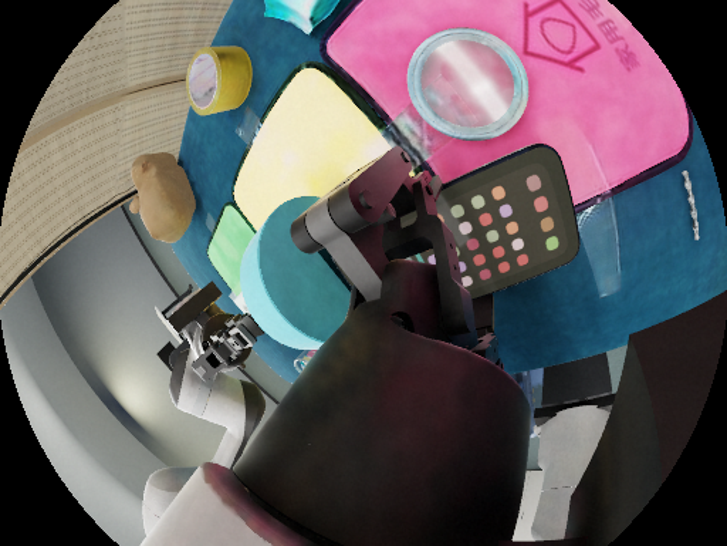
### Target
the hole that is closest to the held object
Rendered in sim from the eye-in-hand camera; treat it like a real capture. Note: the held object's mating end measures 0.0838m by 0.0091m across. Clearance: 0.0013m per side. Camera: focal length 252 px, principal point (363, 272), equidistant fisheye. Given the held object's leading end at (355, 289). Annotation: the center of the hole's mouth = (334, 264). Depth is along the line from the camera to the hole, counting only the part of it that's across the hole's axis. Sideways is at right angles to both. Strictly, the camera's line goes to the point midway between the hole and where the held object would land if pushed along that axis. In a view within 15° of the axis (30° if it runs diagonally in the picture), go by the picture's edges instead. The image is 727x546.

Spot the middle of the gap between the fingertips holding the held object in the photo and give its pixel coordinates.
(458, 242)
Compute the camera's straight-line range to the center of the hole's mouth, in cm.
21.2 cm
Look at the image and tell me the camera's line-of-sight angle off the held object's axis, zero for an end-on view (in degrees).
57°
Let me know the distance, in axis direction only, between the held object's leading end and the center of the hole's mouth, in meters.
0.0120 m
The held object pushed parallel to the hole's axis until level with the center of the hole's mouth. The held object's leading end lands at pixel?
(346, 293)
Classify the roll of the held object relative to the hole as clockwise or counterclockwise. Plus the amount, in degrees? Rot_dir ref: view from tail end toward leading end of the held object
counterclockwise, 1°
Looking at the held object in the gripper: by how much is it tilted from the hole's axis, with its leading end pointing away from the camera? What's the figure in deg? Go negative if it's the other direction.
-14
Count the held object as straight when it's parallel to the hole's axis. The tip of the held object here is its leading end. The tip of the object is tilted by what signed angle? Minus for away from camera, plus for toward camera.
+14°
